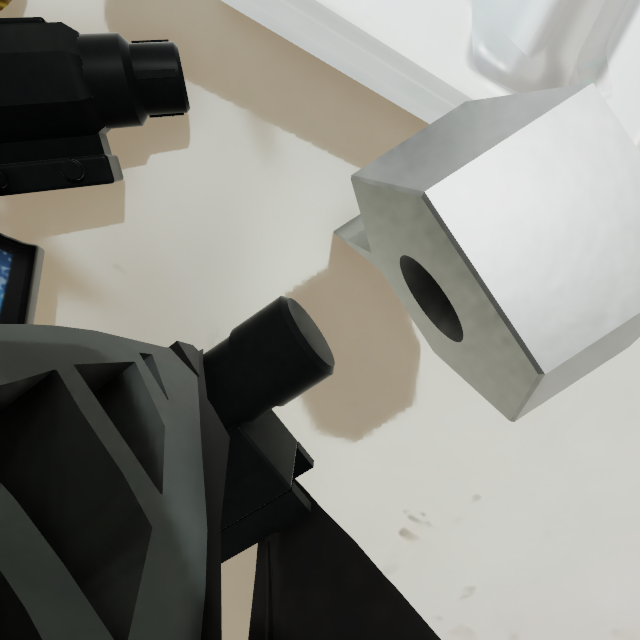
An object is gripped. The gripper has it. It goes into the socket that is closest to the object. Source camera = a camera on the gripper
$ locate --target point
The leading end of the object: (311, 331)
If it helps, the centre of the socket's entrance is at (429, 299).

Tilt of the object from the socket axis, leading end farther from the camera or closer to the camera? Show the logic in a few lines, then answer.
Leading end at (311, 331)
20 mm back along its center line: (227, 387)
If it were straight, that would be at (220, 390)
The difference has a component of 5.6 px farther from the camera
At about 1.57 px/mm, that's 5.6 / 1.57 = 3.6 mm
Its back end leans asin(3.6 / 20) = 10° that way, so its leading end points closer to the camera
Final answer: Closer
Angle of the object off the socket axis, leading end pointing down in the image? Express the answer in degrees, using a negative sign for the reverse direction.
0
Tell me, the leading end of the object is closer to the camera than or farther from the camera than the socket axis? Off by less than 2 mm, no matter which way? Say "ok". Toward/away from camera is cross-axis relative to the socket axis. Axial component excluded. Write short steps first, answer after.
Leading end at (311, 331), socket at (429, 299)
Gap along the axis ≈ 23.8 mm
Pushed straight in, it lands at (419, 261)
Its miss has a component of 12.8 px closer to the camera
Scale that way ≈ 1.44 px/mm
Offset = 12.8 / 1.44 = 8.9 mm
Final answer: Closer
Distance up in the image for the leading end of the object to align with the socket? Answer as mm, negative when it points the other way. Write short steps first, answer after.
Leading end at (311, 331), socket at (429, 299)
Gap along the axis ≈ 23.8 mm
Pushed straight in, it lands at (419, 261)
Its miss has a component of 36.7 px up in the image
Scale that way ≈ 5.12 px/mm
Offset = 36.7 / 5.12 = 7.2 mm
Final answer: -7.2
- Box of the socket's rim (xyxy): [399, 255, 463, 342]
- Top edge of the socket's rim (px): (400, 256)
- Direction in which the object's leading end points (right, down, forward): [0.82, -0.55, -0.17]
